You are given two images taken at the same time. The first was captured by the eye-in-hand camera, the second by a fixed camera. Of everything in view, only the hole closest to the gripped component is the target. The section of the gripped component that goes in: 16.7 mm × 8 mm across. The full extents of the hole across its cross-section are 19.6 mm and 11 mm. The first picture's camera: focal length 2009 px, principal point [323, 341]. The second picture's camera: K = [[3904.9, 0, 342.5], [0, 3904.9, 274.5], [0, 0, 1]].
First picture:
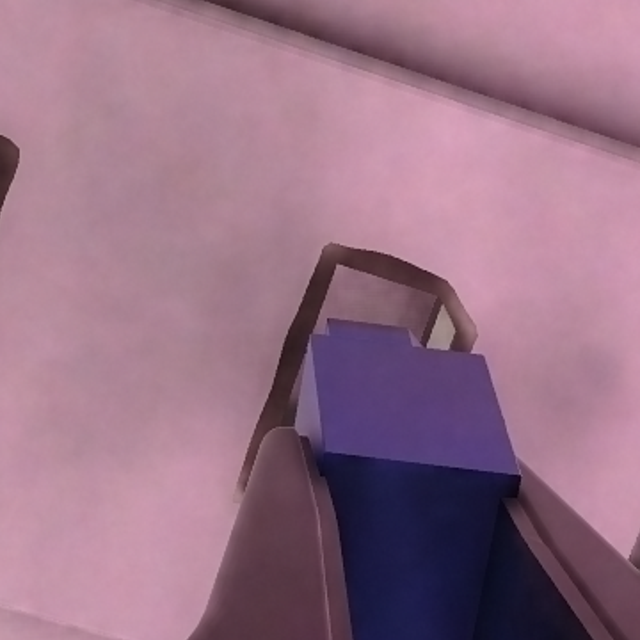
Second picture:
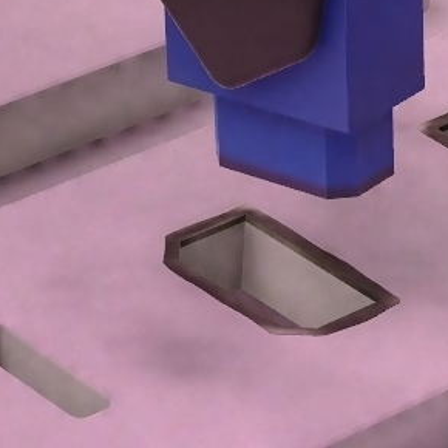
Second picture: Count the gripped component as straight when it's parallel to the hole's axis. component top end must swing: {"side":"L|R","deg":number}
{"side":"R","deg":5}
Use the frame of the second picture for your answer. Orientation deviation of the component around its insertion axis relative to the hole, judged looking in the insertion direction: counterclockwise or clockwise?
counterclockwise
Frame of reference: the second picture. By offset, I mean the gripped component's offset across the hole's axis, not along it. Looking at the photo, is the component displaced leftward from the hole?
No
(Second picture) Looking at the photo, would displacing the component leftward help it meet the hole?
Yes
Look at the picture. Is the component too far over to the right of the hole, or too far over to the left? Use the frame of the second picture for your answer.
right
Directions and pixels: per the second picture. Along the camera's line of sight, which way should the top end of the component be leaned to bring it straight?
Toward the camera
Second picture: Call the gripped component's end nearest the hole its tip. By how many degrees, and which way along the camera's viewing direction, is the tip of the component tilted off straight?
4° toward the camera
